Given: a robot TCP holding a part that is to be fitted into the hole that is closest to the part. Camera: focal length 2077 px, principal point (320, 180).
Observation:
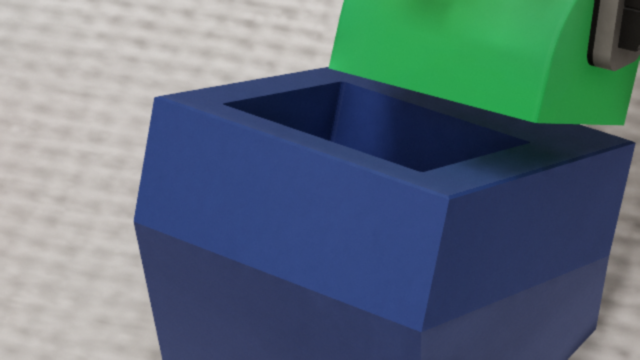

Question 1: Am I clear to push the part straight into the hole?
No. Tilt the part's rear end 8° closer to the camera, pivoting on its leading end. Shift the part 25 mm left and 8 mm farther from the camera. Then guide it straight in.
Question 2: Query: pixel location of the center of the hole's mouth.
(379, 123)
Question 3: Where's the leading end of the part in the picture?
(479, 97)
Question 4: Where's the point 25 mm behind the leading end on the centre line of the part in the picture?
(499, 7)
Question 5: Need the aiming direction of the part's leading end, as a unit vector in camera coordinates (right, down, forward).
[-0.21, 0.97, 0.13]
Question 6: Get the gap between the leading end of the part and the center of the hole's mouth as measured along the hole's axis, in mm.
15 mm
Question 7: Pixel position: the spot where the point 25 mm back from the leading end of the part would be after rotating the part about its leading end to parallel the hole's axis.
(498, 8)
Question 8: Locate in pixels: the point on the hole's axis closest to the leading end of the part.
(389, 72)
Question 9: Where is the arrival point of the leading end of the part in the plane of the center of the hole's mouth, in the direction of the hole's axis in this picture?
(468, 148)
